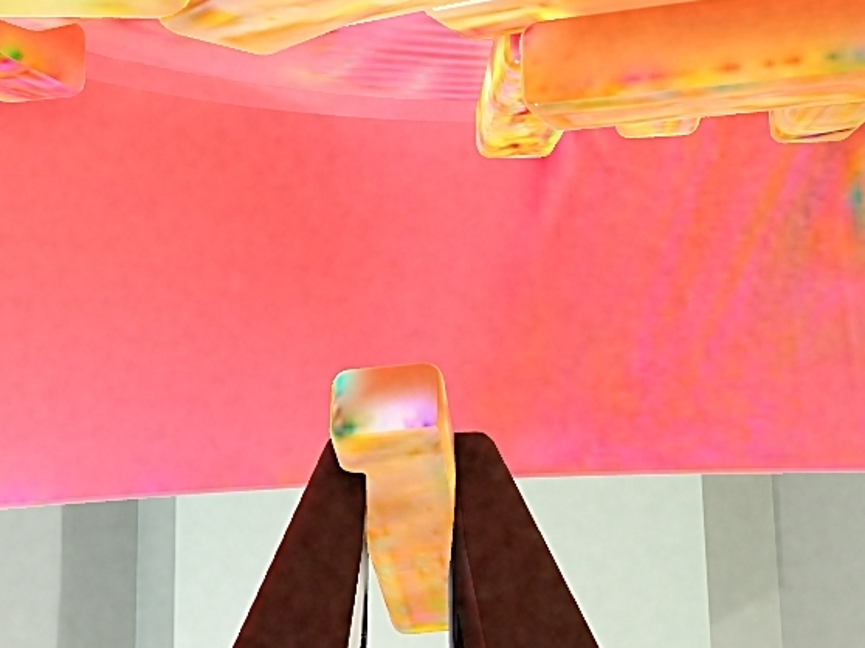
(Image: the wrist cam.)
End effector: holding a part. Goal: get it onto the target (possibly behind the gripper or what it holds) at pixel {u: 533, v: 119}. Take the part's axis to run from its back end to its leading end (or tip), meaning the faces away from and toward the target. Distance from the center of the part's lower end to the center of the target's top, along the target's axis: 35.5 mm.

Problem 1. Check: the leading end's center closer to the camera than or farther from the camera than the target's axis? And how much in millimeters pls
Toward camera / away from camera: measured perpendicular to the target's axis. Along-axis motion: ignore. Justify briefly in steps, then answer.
Leading end at (413, 478), target at (533, 119)
Gap along the axis ≈ 35.5 mm
Pushed straight on, it lands at (407, 111)
Its miss has a component of 12.0 px closer to the camera
Scale that way ≈ 2.62 px/mm
Offset = 12.0 / 2.62 = 4.6 mm
Answer: 4.6 mm closer
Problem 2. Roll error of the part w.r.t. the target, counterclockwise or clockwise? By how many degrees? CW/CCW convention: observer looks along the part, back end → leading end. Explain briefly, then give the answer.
Across its leading end, its midline runs from (365, 483) to (462, 473)
Matched to the target, that would run from (364, 479) to (462, 477)
So it's rolled about 8° counterclockwise
Answer: 8° counterclockwise
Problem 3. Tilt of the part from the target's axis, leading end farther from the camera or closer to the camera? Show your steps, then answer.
If it were straight, the part would be seen about 93° from end-on
It's seen about 58° from end-on
Its back end leans 93 - 58 = 35° closer to the camera, so its leading end points farther from the camera
Answer: farther
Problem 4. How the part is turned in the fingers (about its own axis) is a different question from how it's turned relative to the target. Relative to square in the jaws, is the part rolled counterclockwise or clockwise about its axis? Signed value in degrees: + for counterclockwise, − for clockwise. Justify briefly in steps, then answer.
Across its leading end, its midline runs from (365, 483) to (462, 473)
Square in the fingers, that would run from (364, 479) to (462, 477)
So it's rolled about 9° counterclockwise
Answer: 9
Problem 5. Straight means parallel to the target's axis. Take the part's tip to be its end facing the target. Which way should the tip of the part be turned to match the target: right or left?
Right
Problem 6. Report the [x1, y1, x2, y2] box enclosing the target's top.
[477, 64, 605, 160]
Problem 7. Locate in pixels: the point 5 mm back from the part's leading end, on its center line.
(414, 526)
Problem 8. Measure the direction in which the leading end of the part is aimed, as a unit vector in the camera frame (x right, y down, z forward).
[-0.06, -0.72, 0.69]
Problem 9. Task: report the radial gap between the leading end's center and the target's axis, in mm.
13.4
